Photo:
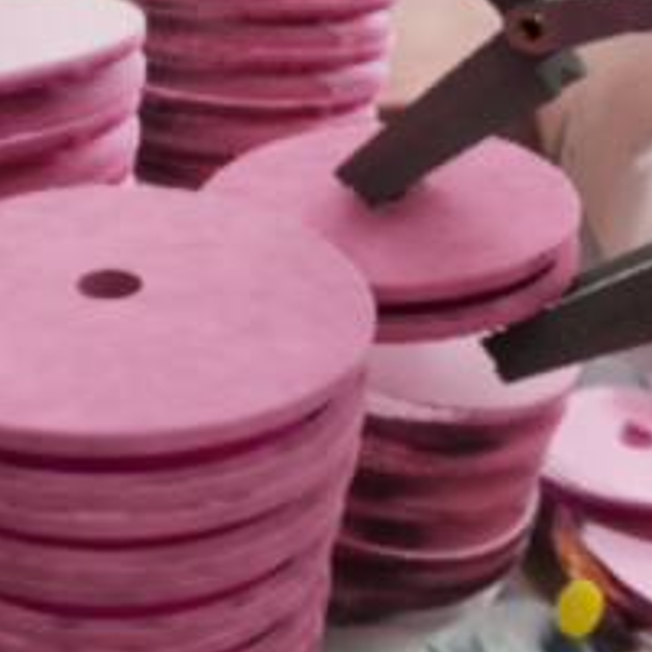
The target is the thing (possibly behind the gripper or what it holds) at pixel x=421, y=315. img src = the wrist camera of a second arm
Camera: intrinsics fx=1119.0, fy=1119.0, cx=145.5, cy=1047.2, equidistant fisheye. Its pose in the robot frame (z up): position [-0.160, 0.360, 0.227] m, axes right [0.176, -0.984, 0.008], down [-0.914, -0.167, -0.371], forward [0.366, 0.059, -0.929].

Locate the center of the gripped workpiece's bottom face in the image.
(389, 247)
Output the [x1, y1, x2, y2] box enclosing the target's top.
[256, 242, 581, 408]
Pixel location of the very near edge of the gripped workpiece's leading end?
(370, 346)
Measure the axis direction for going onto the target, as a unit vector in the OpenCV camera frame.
[-0.01, 0.37, 0.93]
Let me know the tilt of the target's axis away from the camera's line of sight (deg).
61°
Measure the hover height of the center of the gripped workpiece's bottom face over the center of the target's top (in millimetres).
30.4 mm
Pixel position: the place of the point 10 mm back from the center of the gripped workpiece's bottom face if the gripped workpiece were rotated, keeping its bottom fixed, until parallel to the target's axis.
(395, 212)
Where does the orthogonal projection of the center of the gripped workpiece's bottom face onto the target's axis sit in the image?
(440, 220)
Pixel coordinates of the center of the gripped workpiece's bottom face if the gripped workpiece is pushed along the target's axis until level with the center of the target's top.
(371, 348)
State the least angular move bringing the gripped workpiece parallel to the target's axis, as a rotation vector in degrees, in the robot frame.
[12, 4, 0]
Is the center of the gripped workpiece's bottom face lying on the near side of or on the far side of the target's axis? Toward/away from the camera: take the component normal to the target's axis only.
Near side
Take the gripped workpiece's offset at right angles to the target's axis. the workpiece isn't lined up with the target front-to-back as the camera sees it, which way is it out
forward, toward the camera
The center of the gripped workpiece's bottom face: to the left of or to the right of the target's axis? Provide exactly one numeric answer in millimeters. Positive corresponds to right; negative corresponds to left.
-11.0
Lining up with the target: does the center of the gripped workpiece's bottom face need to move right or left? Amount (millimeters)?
Right, 11.0 mm
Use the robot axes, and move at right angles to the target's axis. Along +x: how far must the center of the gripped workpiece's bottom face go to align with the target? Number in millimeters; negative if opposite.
22.5
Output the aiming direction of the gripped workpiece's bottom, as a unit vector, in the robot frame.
[0.06, -0.22, -0.97]
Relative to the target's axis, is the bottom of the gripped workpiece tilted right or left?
Right
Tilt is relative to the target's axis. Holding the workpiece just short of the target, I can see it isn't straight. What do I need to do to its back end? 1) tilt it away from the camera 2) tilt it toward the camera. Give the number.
1
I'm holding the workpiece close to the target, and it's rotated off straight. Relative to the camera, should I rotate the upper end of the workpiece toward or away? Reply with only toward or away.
away
